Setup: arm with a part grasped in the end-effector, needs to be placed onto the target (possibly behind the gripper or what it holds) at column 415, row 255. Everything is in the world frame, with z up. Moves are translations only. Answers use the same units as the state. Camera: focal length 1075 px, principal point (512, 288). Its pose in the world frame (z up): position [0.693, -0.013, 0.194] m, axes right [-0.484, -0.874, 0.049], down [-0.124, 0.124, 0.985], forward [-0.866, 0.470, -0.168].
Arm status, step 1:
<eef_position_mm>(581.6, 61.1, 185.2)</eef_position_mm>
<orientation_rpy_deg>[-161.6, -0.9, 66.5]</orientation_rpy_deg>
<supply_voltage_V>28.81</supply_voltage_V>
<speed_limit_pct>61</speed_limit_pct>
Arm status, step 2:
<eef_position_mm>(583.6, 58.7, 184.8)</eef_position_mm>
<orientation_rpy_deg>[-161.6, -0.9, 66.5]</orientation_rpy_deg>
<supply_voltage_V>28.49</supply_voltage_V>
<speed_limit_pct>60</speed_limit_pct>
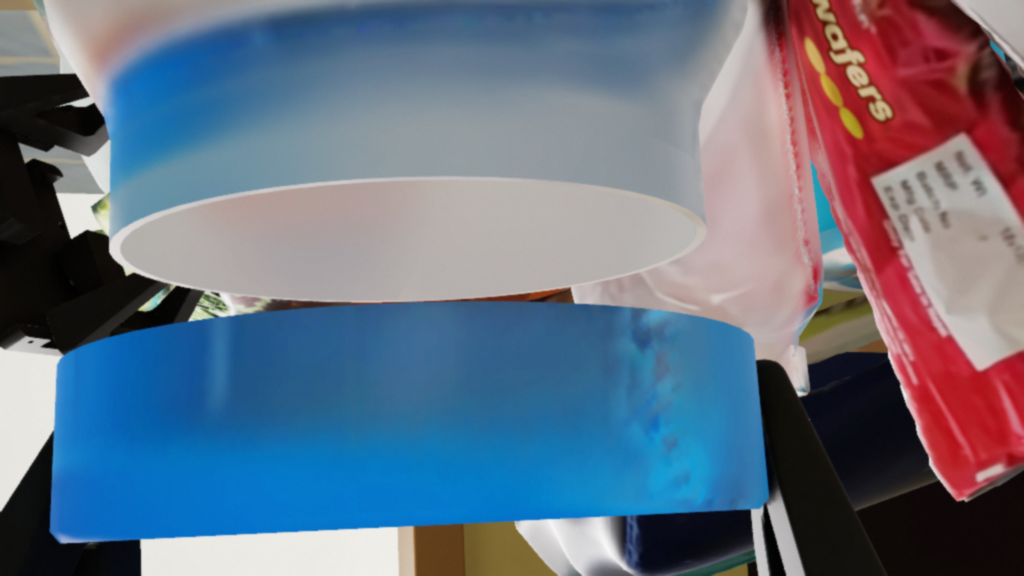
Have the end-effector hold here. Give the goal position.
(583.6, 58.7, 184.8)
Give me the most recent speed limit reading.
60%
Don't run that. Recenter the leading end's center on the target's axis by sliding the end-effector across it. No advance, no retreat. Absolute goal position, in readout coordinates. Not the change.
(578.7, 61.5, 184.8)
